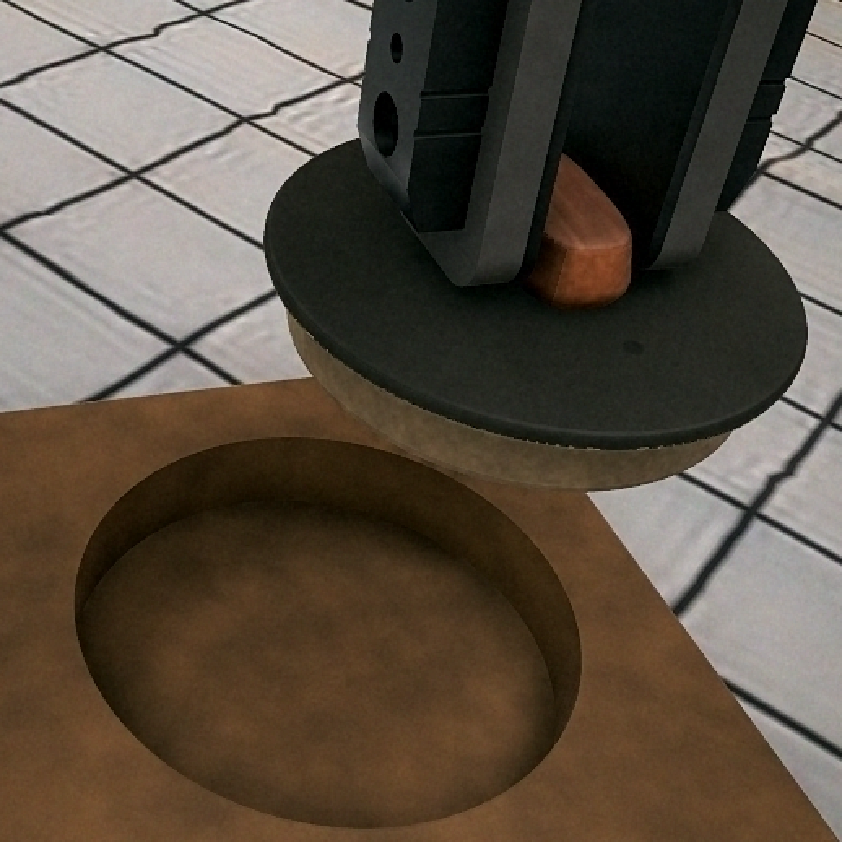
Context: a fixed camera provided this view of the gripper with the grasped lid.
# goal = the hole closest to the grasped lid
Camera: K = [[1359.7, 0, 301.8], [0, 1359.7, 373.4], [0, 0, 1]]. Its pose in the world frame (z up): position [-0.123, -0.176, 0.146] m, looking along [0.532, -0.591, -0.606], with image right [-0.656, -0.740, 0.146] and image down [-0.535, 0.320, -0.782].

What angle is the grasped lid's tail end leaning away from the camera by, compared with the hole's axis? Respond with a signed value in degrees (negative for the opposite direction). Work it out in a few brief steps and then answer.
If it were straight, the grasped lid would be seen about 56° from end-on
It's seen about 55° from end-on
Its tail end leans 56 - 55 = 1° towards the camera, so its leading end points away from the camera
=> -1
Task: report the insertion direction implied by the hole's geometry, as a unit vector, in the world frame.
[0.00, 0.00, -1.00]
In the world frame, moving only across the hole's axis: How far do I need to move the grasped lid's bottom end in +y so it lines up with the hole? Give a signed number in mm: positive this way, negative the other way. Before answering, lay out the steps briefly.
Move right ≈ -12.4 mm, along [-0.82, -0.57, 0.00]
Move away from the camera ≈ -16.9 mm, along [0.57, -0.82, 0.00]
y: -12.4 × -0.57 + -16.9 × -0.82 = 20.9 mm
=> 20.9
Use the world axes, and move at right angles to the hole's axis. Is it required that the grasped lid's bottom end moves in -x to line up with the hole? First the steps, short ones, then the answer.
Move right ≈ -12.4 mm, along [-0.82, -0.57, 0.00]
Move away from the camera ≈ -16.9 mm, along [0.57, -0.82, 0.00]
x: -12.4 × -0.82 + -16.9 × 0.57 = 0.5 mm
=> No
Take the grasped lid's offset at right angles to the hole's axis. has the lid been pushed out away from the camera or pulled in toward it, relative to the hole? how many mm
pushed out away from the camera, 16.9 mm
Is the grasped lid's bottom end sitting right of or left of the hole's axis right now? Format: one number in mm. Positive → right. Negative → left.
12.4
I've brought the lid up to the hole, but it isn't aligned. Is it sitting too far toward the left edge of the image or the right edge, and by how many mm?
The right edge, 12.4 mm
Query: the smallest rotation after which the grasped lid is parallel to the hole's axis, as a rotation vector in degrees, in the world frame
[1, 0, 0]
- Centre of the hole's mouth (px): (331, 604)
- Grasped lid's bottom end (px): (513, 337)
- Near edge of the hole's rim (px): (266, 813)
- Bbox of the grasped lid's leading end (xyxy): [284, 214, 742, 497]
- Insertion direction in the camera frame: [-0.15, 0.78, 0.61]
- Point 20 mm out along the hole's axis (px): (359, 483)
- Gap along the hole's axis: 32.9 mm
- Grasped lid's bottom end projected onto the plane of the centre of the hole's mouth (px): (452, 540)
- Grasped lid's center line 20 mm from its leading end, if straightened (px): (558, 187)
